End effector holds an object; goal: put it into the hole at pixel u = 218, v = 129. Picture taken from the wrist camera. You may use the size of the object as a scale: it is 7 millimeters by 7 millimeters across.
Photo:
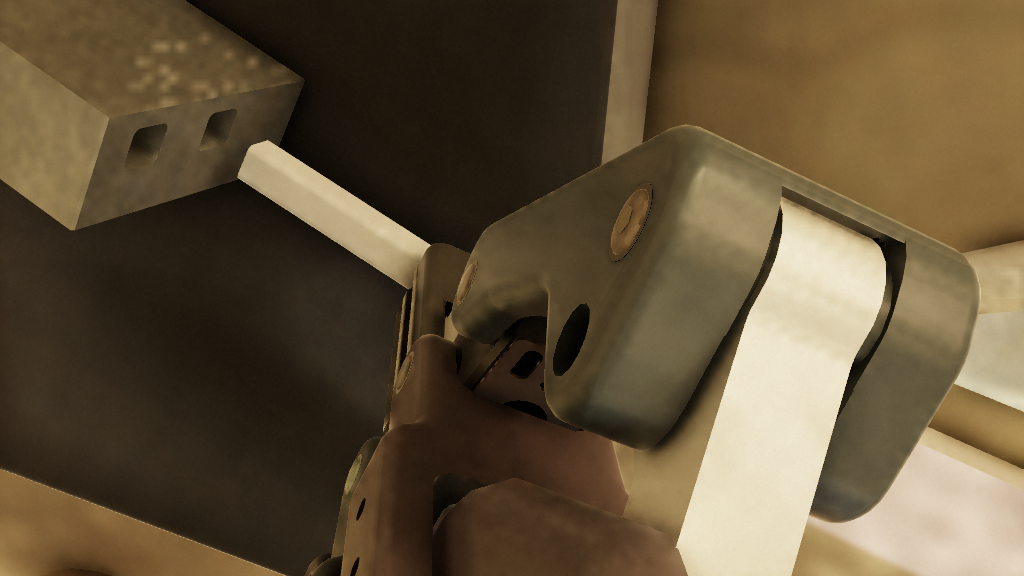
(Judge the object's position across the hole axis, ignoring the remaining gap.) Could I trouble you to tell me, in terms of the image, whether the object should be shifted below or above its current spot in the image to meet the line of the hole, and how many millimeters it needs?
Above, 0.8 mm
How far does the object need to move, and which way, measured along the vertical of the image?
0.8 mm toward the top
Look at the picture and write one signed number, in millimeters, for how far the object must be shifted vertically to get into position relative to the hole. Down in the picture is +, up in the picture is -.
-0.8 mm
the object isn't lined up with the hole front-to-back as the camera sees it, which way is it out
back, away from the camera
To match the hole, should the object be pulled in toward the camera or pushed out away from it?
Pulled in
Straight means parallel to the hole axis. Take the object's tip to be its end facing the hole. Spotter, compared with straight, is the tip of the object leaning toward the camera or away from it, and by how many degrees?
Toward the camera, 3°
